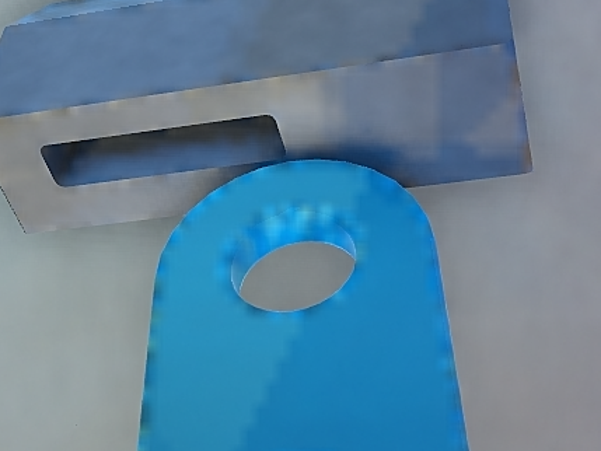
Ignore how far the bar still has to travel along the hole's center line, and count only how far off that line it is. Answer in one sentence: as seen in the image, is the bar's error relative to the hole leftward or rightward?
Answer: Its error is rightward.

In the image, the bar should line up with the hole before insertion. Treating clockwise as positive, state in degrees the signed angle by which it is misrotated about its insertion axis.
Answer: +2°

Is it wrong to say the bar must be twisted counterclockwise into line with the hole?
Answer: No

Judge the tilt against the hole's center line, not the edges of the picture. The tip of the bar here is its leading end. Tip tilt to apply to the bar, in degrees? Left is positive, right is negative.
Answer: -5°
